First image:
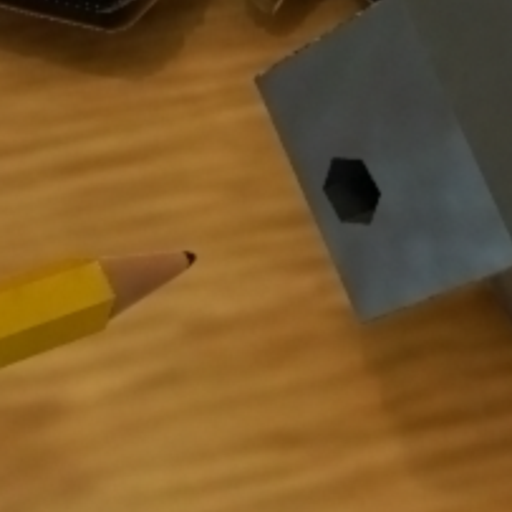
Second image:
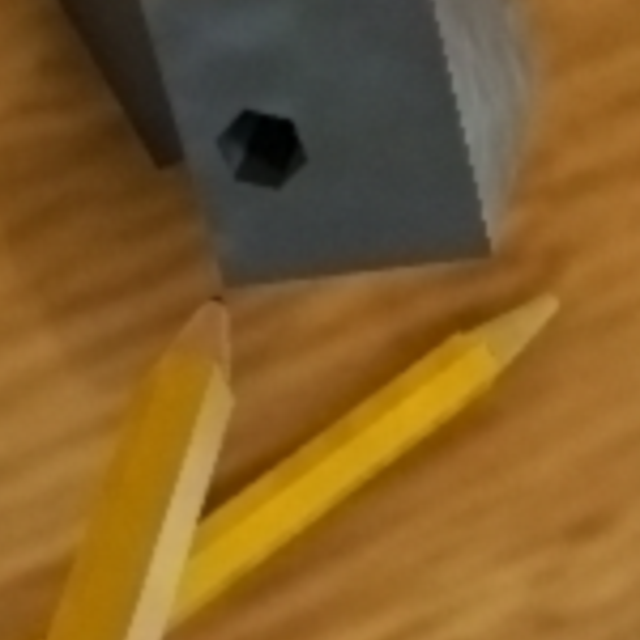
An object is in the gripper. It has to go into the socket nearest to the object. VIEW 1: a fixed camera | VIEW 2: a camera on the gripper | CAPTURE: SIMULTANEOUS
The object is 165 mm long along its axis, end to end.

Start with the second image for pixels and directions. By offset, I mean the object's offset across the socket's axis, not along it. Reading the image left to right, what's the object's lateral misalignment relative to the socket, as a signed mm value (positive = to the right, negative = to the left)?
+2 mm

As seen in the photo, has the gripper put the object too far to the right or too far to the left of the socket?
It has put it too far to the right.

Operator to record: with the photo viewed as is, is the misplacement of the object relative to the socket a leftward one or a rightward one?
Rightward

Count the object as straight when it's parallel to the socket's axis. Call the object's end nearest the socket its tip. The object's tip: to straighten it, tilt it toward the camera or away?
Toward, by 3°.

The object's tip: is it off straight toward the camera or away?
Away, by 3°.

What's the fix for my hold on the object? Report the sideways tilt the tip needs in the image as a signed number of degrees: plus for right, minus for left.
2°
